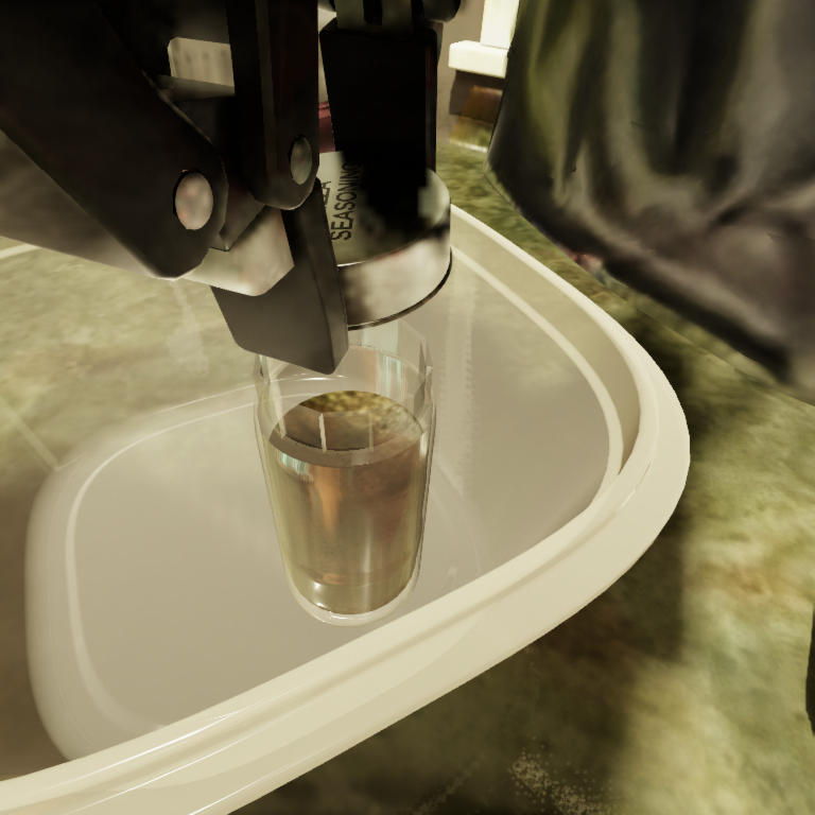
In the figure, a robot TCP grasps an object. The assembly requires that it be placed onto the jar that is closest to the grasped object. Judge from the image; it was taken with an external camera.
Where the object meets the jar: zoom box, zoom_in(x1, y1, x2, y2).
zoom_in(140, 100, 490, 450)
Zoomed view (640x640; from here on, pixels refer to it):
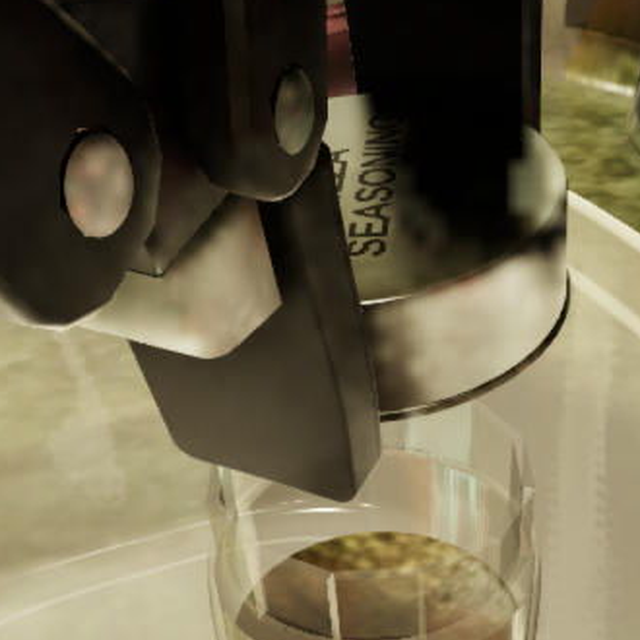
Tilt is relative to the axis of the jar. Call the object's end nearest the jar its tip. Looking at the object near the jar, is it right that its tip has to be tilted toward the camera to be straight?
Yes
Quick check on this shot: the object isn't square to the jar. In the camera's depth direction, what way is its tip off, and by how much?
Away from the camera, 6.9°
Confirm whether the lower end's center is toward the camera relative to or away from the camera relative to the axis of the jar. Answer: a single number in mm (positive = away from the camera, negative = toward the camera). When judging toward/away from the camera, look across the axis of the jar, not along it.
14.2
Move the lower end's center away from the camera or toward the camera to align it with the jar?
Toward
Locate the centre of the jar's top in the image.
[372, 466]
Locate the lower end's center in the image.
[379, 299]
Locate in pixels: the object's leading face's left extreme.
[187, 320]
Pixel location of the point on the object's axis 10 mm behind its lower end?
[366, 221]
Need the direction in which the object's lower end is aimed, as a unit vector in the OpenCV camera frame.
[0.06, 0.64, 0.77]
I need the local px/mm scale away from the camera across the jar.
5.3
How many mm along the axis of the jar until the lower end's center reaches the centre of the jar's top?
13.5 mm
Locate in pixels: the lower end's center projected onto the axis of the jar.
[367, 364]
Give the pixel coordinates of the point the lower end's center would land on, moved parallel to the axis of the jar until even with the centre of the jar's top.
[382, 397]
